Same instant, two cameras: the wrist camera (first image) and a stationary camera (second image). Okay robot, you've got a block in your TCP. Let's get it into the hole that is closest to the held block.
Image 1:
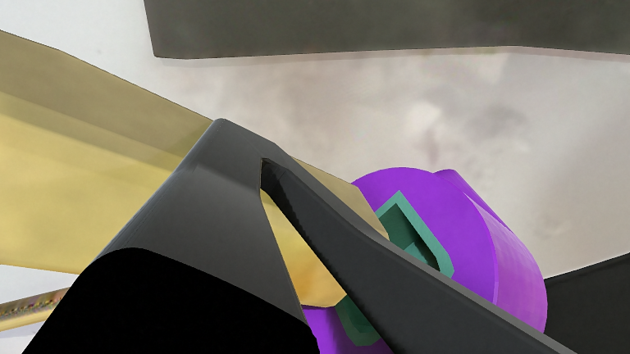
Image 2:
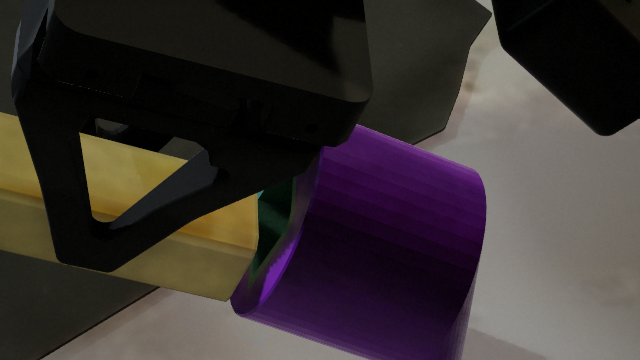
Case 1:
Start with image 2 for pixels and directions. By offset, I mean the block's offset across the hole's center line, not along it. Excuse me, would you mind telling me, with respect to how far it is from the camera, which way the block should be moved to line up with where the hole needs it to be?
Nearer the camera
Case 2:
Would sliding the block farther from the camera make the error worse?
Yes
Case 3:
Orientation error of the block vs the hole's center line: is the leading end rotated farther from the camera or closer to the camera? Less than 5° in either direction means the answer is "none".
none
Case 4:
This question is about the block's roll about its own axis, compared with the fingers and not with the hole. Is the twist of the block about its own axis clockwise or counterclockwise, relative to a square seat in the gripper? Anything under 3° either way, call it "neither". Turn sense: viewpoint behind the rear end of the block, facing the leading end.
neither
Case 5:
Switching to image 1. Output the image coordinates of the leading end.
(344, 249)
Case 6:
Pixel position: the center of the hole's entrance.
(378, 269)
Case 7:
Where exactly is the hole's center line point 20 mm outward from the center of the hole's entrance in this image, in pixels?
(330, 254)
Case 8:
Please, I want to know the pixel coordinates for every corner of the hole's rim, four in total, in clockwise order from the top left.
(325, 266), (395, 202), (447, 273), (360, 341)
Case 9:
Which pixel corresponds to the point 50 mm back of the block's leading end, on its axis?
(161, 197)
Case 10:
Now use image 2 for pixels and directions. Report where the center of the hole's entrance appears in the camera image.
(273, 210)
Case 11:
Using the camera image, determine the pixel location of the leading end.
(243, 236)
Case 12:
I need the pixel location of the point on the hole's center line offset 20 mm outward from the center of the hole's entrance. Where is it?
(202, 185)
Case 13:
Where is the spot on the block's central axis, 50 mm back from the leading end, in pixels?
(56, 190)
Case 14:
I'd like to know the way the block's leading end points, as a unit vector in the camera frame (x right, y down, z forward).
[0.92, 0.24, 0.32]
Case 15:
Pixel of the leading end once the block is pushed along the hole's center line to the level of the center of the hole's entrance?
(258, 242)
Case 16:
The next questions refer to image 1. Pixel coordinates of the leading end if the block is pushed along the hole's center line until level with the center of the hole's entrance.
(353, 252)
